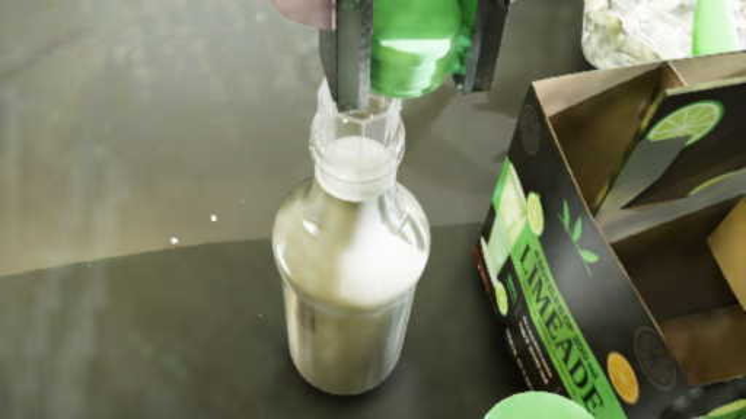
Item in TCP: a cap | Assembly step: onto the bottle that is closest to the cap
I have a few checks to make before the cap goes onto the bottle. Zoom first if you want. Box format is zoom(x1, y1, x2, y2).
zoom(280, 0, 530, 250)
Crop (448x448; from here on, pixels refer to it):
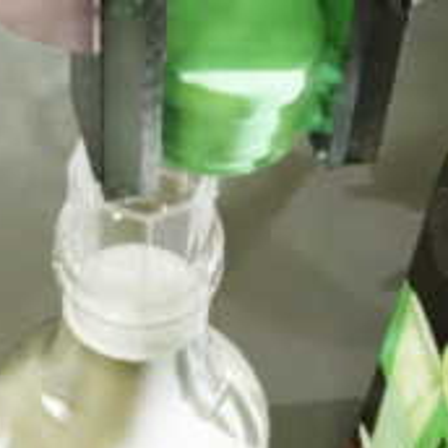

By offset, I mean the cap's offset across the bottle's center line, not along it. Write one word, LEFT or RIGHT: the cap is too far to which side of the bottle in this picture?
RIGHT
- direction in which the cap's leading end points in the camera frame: [-0.08, 0.44, 0.90]

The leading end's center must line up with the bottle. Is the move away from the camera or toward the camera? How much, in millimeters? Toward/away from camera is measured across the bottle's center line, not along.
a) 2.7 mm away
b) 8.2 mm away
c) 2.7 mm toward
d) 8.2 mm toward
d

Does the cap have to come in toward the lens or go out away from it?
in

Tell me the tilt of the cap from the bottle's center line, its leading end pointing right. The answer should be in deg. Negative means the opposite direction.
-2
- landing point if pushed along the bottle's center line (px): (210, 125)
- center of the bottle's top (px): (143, 164)
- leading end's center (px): (213, 100)
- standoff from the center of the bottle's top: 4.7 mm

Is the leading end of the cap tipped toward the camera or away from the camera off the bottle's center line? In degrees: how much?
away, 7°
